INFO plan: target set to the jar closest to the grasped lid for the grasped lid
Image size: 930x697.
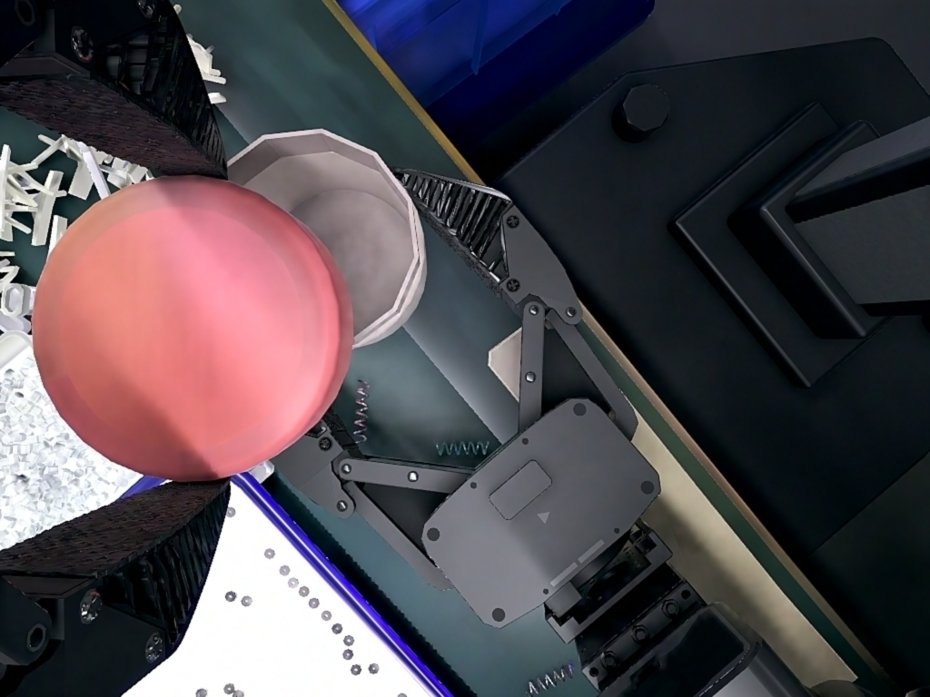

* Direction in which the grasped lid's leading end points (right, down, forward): [-0.01, -0.03, 1.00]
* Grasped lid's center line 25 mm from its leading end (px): (184,329)
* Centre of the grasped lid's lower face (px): (219,329)
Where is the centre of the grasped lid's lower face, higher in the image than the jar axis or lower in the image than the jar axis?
Lower
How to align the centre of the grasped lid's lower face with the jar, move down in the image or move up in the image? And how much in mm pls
Up, 28 mm
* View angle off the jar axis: 12°
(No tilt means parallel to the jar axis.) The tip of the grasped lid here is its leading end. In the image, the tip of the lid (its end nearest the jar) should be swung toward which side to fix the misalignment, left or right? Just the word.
left
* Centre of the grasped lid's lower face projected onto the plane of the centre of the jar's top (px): (239,329)
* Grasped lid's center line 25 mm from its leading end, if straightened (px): (188,329)
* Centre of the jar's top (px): (306,241)
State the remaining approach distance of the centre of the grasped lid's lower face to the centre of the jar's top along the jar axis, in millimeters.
Hard to tell from nearly end-on: probably 5 to 29 mm. A look from the side would settle it.
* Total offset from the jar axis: 36 mm
